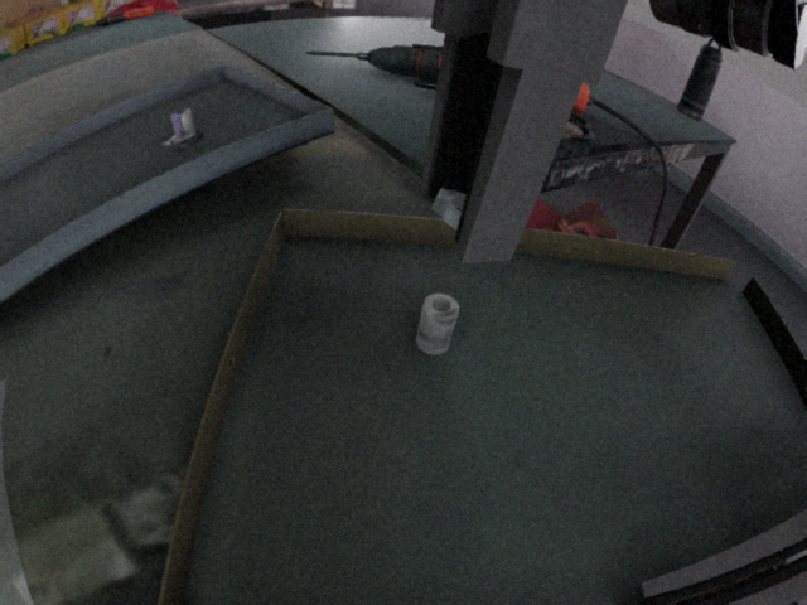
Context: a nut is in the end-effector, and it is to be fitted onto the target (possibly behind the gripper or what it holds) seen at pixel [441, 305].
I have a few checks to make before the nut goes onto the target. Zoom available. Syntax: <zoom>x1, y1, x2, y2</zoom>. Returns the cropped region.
<zoom>330, 190, 530, 390</zoom>
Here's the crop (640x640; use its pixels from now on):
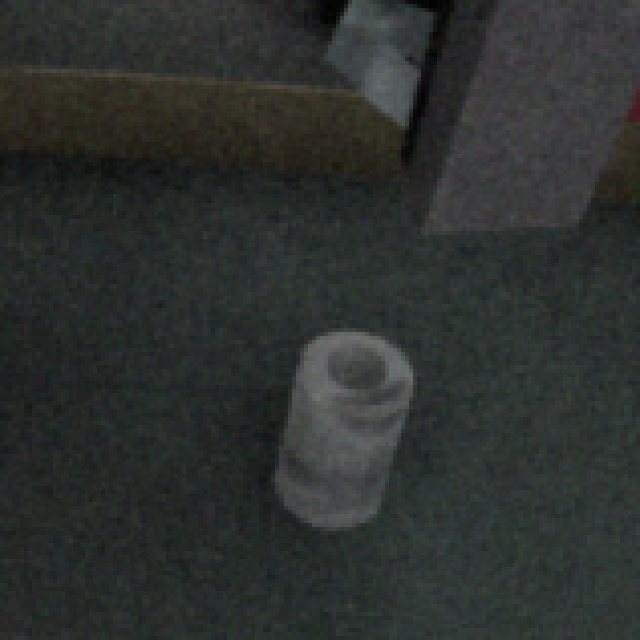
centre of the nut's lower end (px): (423, 91)
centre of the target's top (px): (357, 368)
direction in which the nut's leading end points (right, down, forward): [-0.41, 0.70, 0.59]
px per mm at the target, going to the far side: 7.6
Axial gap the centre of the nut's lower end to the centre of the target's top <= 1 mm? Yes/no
no
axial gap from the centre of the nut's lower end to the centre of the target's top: 28.0 mm
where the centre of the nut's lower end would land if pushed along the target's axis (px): (366, 333)
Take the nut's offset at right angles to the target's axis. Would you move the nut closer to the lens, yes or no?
Yes
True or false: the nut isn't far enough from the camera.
False
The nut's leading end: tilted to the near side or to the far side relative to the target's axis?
near side
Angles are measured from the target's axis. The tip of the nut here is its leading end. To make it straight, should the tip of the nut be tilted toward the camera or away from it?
The tip should be tilted 10° away from the camera.
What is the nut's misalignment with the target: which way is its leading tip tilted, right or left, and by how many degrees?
Left, 17 degrees
